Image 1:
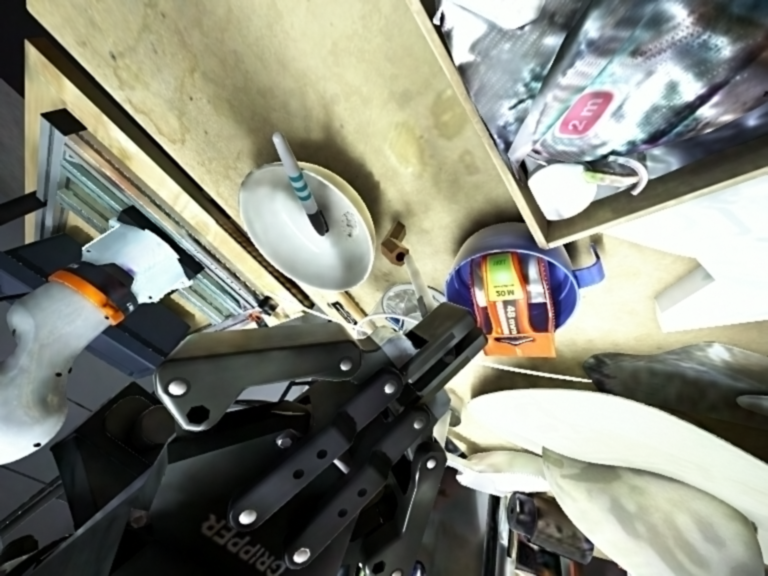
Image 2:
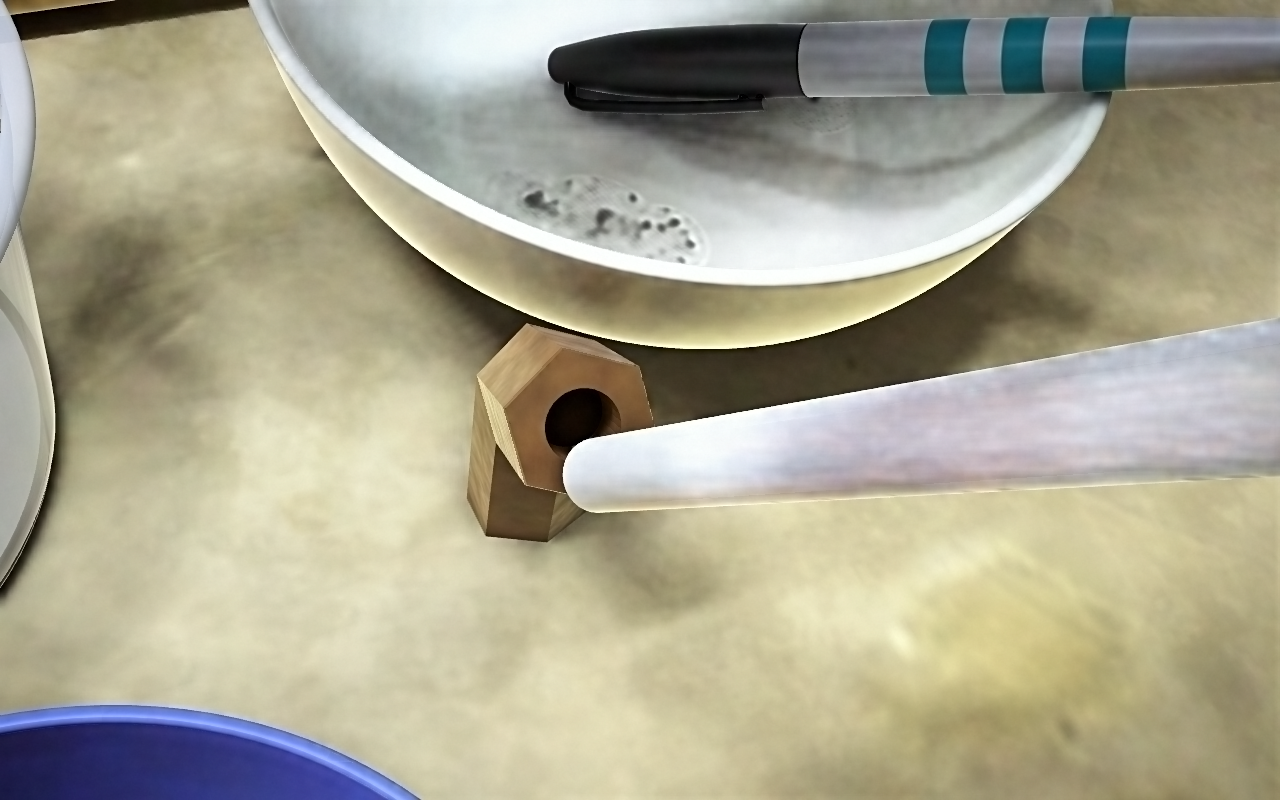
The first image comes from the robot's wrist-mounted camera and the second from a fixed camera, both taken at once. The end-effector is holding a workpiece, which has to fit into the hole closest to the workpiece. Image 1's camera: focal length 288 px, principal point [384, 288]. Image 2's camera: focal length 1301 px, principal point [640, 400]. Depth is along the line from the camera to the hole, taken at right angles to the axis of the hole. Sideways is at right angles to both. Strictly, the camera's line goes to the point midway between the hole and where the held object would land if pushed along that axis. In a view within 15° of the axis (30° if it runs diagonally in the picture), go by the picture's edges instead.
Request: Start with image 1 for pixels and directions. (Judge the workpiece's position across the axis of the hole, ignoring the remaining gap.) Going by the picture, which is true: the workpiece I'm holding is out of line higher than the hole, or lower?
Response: higher
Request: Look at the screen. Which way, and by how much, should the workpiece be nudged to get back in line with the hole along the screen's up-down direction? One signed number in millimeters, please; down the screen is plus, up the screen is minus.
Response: +3.4 mm
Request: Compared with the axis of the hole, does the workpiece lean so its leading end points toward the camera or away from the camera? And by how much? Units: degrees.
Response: Away, 18°
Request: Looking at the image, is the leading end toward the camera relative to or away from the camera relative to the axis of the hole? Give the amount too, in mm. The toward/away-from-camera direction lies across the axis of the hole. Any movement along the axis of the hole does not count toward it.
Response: Away, 2.0 mm
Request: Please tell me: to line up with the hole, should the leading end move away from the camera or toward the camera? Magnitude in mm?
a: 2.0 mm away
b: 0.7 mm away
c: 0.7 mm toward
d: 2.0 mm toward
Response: d
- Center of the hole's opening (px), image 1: [400, 256]
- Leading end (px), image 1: [408, 259]
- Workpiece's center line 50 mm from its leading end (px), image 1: [416, 278]
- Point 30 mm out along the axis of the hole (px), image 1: [415, 270]
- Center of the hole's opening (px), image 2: [583, 426]
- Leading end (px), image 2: [595, 475]
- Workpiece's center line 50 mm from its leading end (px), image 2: [859, 444]
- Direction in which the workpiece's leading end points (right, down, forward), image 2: [-0.45, 0.10, 0.89]
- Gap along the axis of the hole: 8.9 mm
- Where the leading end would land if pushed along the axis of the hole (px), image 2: [579, 459]
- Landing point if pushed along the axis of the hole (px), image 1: [404, 255]
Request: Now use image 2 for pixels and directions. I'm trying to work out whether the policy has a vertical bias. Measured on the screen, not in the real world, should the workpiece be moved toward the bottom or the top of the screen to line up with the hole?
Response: Top
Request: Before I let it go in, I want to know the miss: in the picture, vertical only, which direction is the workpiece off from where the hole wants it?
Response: Down
